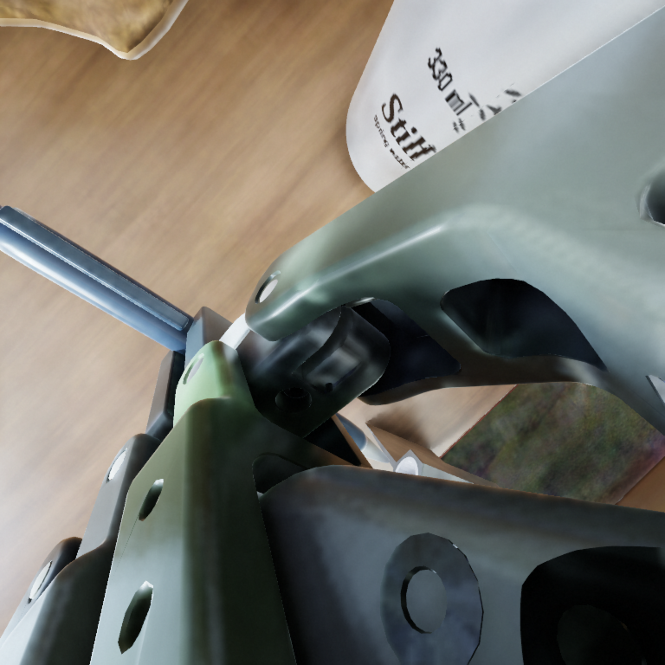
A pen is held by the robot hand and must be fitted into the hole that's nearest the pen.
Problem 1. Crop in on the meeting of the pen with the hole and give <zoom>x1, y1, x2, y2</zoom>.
<zoom>310, 390, 440, 520</zoom>
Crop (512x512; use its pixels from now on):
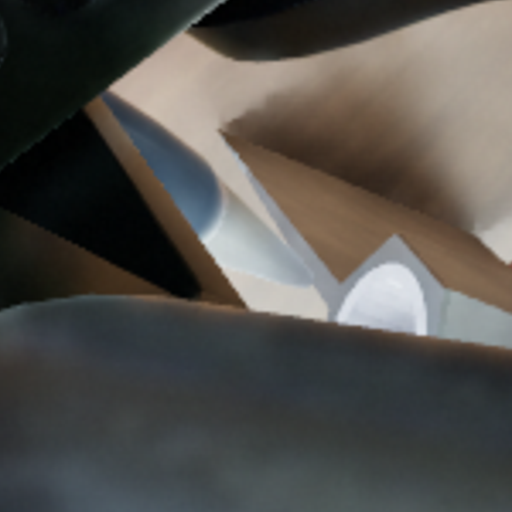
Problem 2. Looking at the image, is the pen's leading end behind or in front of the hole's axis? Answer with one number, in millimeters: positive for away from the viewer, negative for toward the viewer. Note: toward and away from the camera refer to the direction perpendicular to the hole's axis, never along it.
3.4
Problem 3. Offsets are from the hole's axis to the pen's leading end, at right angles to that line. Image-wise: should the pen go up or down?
Down
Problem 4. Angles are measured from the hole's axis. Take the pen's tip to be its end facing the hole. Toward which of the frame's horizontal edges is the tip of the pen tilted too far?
Toward the bottom edge
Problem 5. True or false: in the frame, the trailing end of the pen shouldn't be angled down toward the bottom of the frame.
False
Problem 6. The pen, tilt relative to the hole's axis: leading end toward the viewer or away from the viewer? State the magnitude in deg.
15° away
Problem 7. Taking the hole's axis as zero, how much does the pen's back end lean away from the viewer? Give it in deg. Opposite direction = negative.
-15
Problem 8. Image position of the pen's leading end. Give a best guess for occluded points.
[311, 282]
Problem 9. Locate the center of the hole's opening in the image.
[372, 351]
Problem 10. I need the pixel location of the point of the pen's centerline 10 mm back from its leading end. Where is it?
[236, 237]
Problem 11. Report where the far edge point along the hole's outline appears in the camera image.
[338, 337]
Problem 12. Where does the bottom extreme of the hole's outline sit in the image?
[351, 425]
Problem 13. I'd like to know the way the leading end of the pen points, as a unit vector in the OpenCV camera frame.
[0.73, 0.55, 0.41]
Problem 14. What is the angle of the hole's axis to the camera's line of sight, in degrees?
59
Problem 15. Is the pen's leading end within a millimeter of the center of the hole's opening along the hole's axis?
No
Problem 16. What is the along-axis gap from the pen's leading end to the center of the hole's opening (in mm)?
6.0
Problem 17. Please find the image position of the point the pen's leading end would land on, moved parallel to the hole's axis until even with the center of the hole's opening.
[366, 304]
